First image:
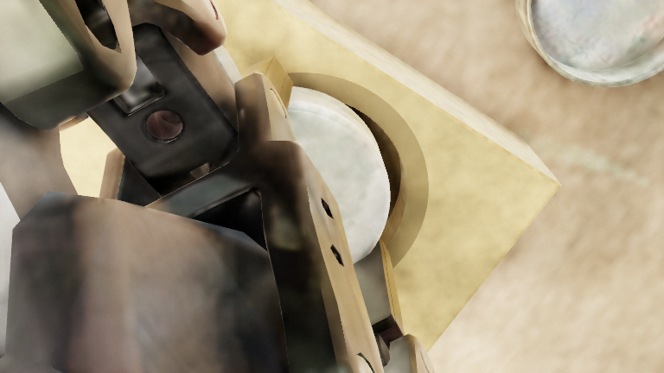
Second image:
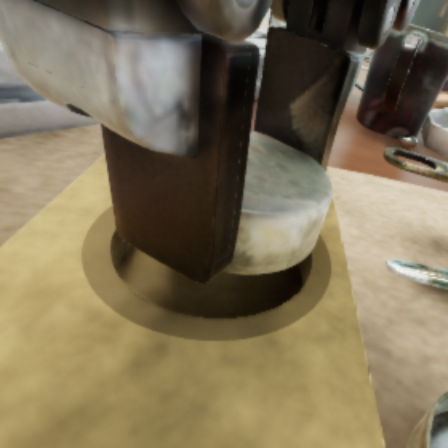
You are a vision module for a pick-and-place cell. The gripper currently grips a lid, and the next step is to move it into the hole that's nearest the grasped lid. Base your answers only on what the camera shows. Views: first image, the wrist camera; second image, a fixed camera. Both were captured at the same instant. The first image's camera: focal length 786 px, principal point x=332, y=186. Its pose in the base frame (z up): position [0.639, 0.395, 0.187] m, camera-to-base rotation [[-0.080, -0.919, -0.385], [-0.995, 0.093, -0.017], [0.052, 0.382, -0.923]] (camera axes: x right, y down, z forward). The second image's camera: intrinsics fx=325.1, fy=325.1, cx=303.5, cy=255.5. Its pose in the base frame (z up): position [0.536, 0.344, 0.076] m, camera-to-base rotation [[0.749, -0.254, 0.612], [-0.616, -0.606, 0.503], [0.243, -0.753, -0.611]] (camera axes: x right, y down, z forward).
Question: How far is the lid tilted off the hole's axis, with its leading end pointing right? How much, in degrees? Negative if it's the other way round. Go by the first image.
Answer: 0

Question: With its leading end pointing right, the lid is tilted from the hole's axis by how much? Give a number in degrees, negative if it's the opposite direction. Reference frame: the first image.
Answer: 0

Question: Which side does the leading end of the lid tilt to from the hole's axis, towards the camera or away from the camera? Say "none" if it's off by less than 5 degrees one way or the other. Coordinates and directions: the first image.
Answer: none

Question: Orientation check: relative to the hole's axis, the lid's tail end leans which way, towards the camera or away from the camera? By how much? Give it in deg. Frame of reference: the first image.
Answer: 1 degree towards

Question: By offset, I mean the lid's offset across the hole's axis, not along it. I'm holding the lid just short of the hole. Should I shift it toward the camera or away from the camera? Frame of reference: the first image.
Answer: I should shift it away from the camera.

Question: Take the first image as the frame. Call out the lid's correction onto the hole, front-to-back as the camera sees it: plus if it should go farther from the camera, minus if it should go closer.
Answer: +5.8 mm
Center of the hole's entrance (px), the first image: x=303, y=194
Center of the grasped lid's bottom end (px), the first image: x=288, y=175
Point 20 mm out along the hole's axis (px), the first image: x=305, y=233
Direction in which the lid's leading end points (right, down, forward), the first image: [-0.05, -0.36, 0.93]
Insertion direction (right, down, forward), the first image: [-0.05, -0.38, 0.92]
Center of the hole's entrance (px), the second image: x=220, y=241
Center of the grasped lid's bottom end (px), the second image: x=237, y=220
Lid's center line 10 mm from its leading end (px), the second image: x=243, y=184
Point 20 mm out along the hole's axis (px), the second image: x=228, y=164
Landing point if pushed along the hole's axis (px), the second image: x=236, y=229
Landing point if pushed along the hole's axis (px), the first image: x=288, y=170
